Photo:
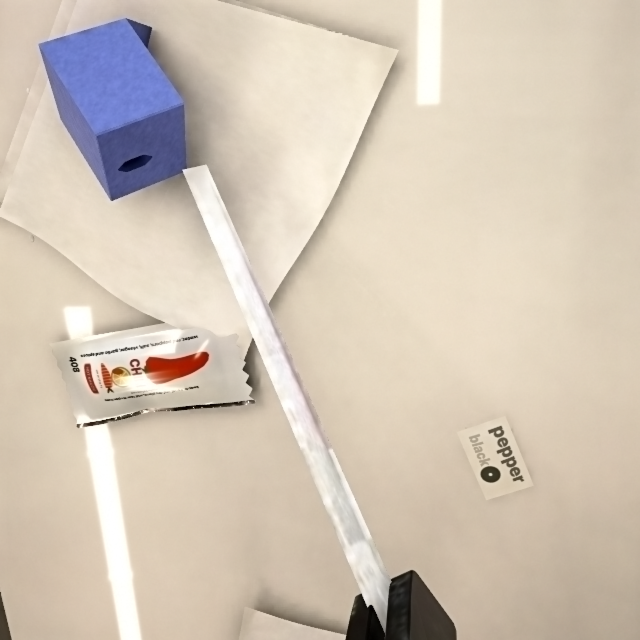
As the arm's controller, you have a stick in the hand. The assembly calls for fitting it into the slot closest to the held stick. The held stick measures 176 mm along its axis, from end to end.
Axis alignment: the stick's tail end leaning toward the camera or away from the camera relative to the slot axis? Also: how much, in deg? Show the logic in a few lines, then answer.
If it were straight, the stick would be seen about 57° from end-on
It's seen about 52° from end-on
Its tail end leans 57 - 52 = 5° toward the camera, so its leading end points away from the camera
=> Toward, 5°
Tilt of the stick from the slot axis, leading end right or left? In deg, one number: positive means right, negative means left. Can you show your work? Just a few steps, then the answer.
Leading end at [194, 167]
50 mm back along its center line: [246, 288]
If it were straight, that would be at [271, 281]
The difference has a component of 24.8 px left
At about 3.16 px/mm, that's 24.8 / 3.16 = 7.8 mm
Its tail end leans asin(7.8 / 50) = 9° that way, so its leading end points right
=> 9
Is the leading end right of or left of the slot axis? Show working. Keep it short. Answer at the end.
Leading end at [194, 167], slot at [135, 163]
Gap along the axis ≈ 11.3 mm
Pushed straight in, it lands at [178, 143]
Its miss has a component of 46.8 px right
Scale that way ≈ 2.93 px/mm
Offset = 46.8 / 2.93 = 16.0 mm
=> Right
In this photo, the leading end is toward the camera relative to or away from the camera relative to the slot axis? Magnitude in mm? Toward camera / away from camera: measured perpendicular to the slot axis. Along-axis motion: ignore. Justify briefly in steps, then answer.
Leading end at [194, 167], slot at [135, 163]
Gap along the axis ≈ 11.3 mm
Pushed straight in, it lands at [178, 143]
Its miss has a component of 6.0 px away from the camera
Scale that way ≈ 1.8 px/mm
Offset = 6.0 / 1.8 = 3.3 mm
=> Away, 3.3 mm
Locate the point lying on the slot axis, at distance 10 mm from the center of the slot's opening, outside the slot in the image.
[149, 185]
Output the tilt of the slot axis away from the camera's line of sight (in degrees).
54°
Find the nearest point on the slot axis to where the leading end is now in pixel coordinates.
[151, 187]
